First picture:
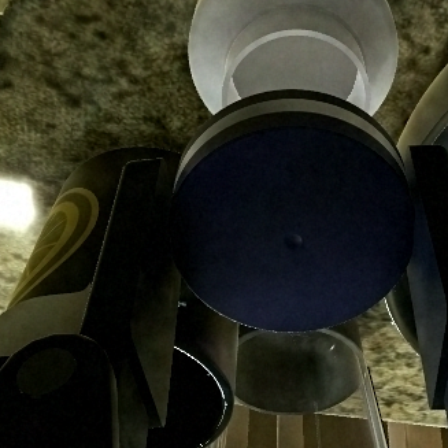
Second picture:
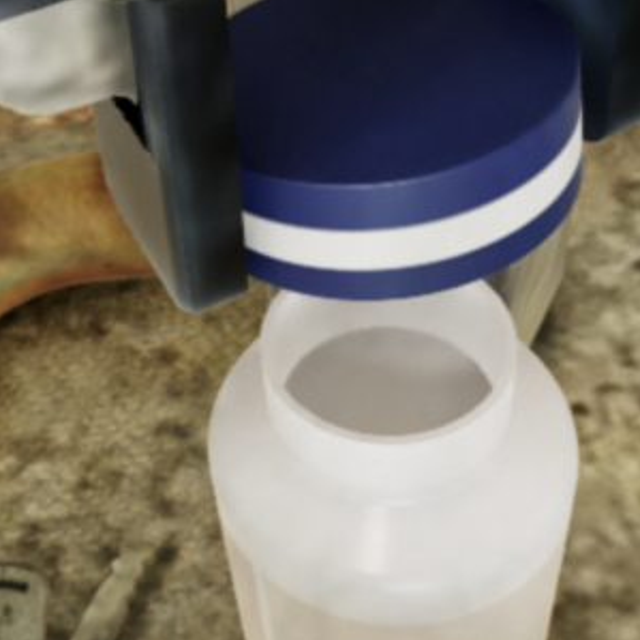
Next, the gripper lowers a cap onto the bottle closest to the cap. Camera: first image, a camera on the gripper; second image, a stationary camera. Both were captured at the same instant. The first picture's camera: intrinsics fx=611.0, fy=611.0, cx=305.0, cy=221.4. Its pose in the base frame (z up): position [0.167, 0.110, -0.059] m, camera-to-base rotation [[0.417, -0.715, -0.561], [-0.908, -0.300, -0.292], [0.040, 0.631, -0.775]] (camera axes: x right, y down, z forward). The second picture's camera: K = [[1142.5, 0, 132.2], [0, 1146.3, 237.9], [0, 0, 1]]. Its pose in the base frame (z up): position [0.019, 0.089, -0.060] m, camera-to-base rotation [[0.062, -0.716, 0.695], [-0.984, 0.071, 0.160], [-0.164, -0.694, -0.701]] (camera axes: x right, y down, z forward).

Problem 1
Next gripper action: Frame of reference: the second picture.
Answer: Swing the cap's tail end 3.2° right and 5.4° closer to the camera, pivoting on its leading end. Move the cap 2.6 mm farther from the camera. Then slide it straight on.
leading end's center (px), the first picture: [291, 197]
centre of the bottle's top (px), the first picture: [296, 102]
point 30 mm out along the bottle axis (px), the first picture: [301, 184]
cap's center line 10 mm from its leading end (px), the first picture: [292, 229]
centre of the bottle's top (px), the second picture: [385, 338]
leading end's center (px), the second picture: [378, 171]
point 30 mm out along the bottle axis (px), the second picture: [382, 161]
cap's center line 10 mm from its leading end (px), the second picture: [370, 91]
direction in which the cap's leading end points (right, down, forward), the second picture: [0.21, 0.76, 0.62]
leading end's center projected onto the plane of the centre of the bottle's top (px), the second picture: [381, 355]
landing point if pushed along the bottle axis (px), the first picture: [288, 110]
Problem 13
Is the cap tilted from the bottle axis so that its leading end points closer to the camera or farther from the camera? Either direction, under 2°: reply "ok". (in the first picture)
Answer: farther
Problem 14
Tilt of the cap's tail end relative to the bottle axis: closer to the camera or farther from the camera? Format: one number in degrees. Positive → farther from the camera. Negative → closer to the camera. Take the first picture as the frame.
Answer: -6.3
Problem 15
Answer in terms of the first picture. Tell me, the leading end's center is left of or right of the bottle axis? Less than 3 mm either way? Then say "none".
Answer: none
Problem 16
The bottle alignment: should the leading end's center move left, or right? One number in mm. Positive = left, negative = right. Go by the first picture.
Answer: -1.8
